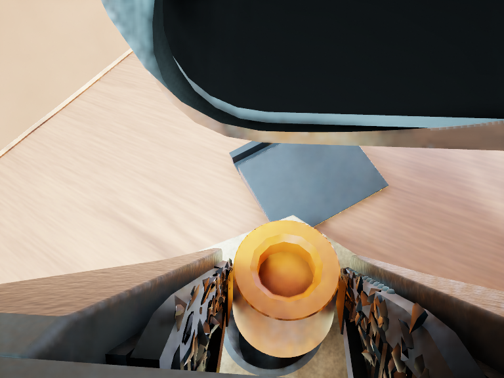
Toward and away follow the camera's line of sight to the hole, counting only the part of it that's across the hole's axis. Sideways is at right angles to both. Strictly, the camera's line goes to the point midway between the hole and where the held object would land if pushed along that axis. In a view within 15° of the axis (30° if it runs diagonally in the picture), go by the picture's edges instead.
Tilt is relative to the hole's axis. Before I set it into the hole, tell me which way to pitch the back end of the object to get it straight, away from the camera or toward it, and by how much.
Away from the camera by 7.7°

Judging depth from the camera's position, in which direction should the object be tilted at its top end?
Away from the camera's position

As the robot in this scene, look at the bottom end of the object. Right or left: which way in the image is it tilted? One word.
left

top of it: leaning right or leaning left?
right

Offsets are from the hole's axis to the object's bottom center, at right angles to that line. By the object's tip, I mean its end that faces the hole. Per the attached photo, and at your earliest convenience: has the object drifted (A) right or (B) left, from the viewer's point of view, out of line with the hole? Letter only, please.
A

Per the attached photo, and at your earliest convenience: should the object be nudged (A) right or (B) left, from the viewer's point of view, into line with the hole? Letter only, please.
B

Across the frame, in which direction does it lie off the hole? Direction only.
right

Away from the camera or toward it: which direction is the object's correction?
Away from the camera.
